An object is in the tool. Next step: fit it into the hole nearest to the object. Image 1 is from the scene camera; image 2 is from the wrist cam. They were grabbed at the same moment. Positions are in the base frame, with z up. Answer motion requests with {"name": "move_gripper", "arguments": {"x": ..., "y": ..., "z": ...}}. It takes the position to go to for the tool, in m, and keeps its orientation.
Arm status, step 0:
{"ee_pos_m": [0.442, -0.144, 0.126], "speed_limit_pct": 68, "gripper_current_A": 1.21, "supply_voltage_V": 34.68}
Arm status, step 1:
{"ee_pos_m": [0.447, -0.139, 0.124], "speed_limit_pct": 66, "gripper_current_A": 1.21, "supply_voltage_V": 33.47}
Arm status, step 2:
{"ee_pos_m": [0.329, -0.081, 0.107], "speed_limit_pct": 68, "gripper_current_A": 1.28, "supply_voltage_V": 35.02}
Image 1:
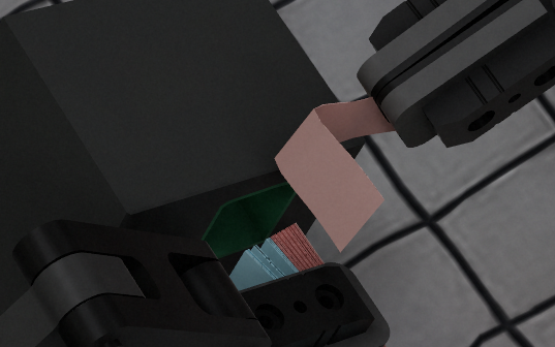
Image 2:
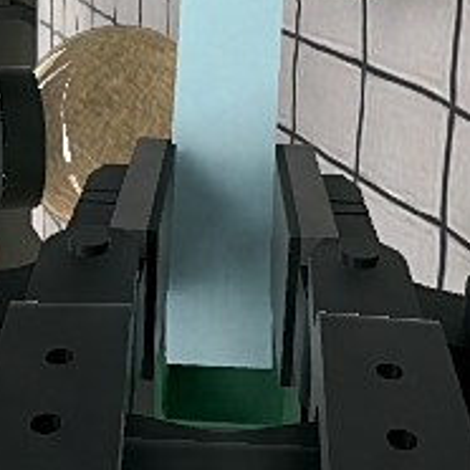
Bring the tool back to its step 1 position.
{"name": "move_gripper", "arguments": {"x": 0.447, "y": -0.139, "z": 0.124}}
